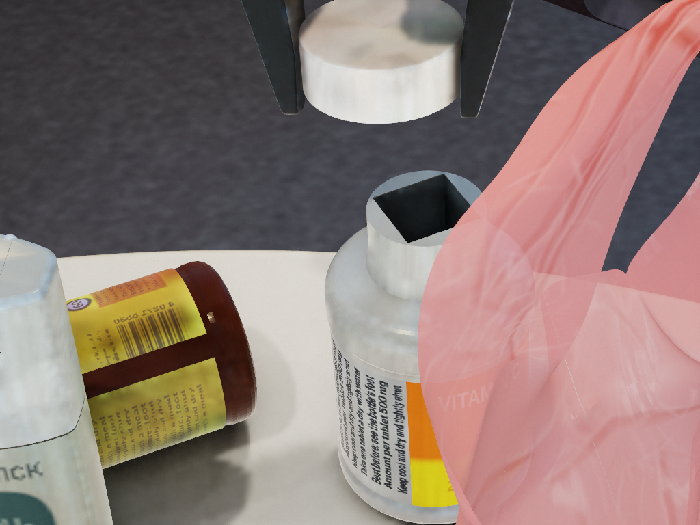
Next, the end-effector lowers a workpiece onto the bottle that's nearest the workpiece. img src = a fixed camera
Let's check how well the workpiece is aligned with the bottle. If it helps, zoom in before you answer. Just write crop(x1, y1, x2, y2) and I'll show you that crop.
crop(240, 20, 650, 430)
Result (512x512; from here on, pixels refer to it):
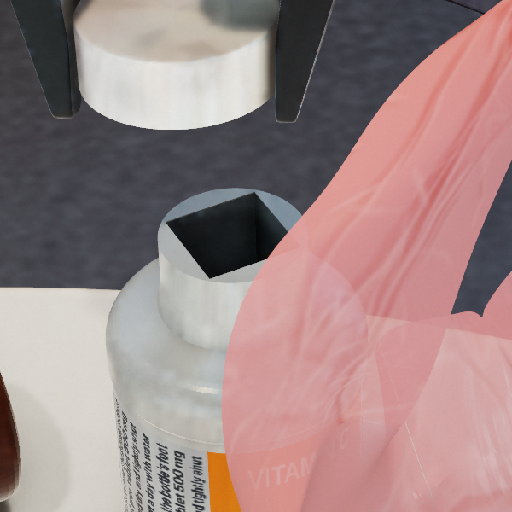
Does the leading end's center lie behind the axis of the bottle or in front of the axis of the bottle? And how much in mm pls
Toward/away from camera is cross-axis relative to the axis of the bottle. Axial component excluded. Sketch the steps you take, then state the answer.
Leading end at (180, 76), bottle at (232, 234)
Gap along the axis ≈ 42.5 mm
Pushed straight on, it lands at (189, 245)
Its miss has a component of 8.9 px toward the viewer
Scale that way ≈ 3.07 px/mm
Offset = 8.9 / 3.07 = 2.9 mm
So: in front, 2.9 mm
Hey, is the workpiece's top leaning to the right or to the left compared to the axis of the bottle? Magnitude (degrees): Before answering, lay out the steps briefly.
Leading end at (180, 76)
10 mm back along its center line: (177, 30)
If it were straight, that would be at (177, 33)
The difference has a component of 0.3 px to the left
At about 5.23 px/mm, that's 0.3 / 5.23 = 0.1 mm
Its top leans asin(0.1 / 10) = 1° that way, so its leading end points to the right
So: left, 1°
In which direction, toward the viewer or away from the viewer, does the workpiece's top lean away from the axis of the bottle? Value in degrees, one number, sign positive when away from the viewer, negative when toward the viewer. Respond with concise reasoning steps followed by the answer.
If it were straight, the workpiece would be seen about 55° from end-on
It's seen about 60° from end-on
Its top leans 60 - 55 = 5° away from the viewer, so its leading end points toward the viewer
So: 5
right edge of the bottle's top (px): (308, 230)
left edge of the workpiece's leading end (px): (78, 81)
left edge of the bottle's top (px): (156, 237)
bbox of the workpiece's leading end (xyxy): [78, 26, 281, 129]
